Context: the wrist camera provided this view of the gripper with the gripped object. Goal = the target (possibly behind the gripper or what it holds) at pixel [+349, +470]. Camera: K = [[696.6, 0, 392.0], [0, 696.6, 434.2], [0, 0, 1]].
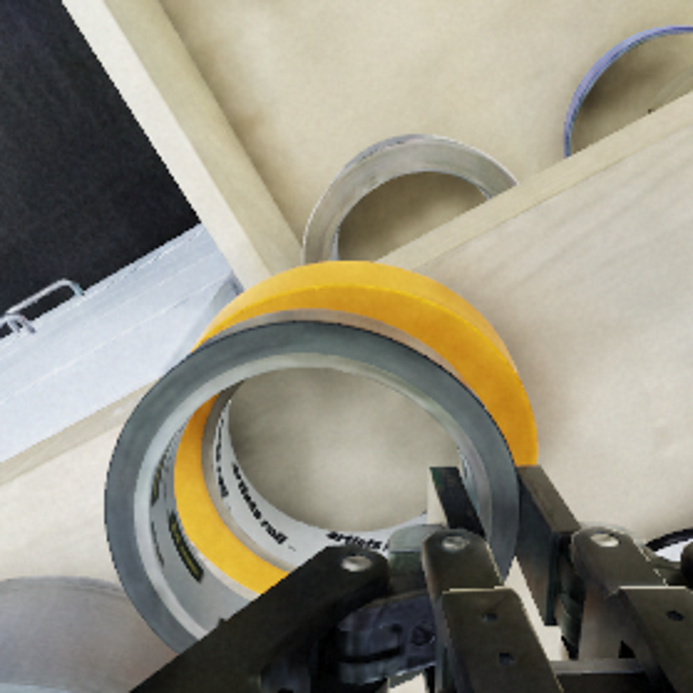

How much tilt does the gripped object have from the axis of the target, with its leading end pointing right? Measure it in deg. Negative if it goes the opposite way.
0

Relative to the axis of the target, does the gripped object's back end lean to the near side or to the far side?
Near side

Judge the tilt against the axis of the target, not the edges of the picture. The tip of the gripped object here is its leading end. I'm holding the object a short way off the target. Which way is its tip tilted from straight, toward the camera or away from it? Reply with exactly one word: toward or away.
away

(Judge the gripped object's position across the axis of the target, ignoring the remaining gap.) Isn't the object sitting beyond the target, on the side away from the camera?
No
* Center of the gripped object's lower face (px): (320, 489)
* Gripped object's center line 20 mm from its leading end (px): (316, 521)
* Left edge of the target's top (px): (155, 454)
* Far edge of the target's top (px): (334, 615)
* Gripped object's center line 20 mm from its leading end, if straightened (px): (314, 534)
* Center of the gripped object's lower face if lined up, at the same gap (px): (347, 497)
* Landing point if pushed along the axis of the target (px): (323, 463)
